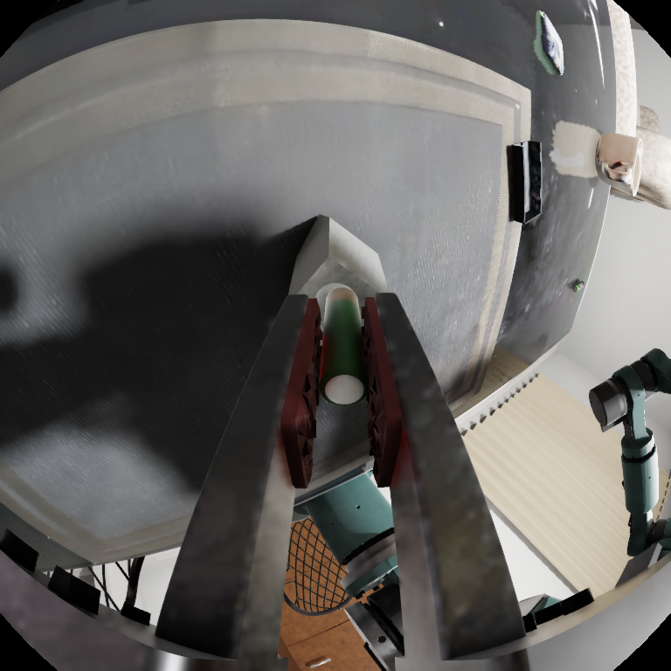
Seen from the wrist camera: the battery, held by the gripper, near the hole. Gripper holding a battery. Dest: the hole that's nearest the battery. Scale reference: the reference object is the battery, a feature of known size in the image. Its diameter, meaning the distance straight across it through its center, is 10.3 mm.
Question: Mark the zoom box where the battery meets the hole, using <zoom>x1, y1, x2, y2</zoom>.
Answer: <zoom>260, 220, 440, 400</zoom>
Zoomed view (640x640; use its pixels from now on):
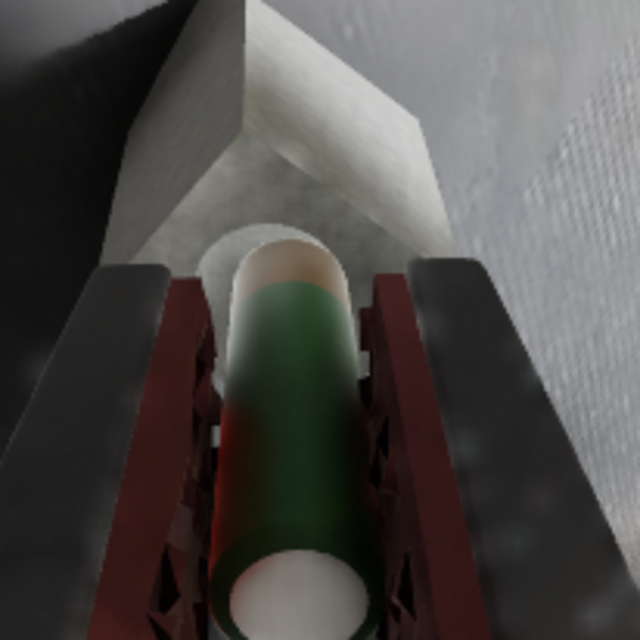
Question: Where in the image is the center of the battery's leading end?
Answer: (289, 284)
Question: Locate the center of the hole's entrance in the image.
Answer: (267, 286)
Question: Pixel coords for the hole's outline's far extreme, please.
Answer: (270, 344)
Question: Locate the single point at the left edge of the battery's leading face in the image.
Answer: (235, 285)
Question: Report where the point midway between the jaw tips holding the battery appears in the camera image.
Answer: (289, 381)
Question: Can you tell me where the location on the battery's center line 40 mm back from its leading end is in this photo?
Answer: (297, 557)
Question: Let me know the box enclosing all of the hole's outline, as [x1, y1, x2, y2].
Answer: [194, 224, 340, 344]
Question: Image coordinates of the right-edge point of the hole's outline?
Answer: (340, 284)
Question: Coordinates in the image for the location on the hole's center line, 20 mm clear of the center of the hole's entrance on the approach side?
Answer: (270, 423)
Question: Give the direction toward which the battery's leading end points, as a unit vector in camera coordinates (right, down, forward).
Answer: [0.01, -0.50, 0.86]
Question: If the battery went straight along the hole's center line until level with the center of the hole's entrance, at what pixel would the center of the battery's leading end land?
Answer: (288, 253)
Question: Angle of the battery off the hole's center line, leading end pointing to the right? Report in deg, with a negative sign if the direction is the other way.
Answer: 1
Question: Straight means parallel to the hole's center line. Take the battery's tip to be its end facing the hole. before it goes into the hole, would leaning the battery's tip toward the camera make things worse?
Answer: no
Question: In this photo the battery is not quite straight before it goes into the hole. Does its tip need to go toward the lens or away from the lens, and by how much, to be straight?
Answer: Toward the lens, 11°
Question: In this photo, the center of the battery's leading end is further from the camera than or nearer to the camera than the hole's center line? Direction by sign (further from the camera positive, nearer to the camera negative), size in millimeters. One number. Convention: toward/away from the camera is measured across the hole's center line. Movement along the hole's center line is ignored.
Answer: -3.8
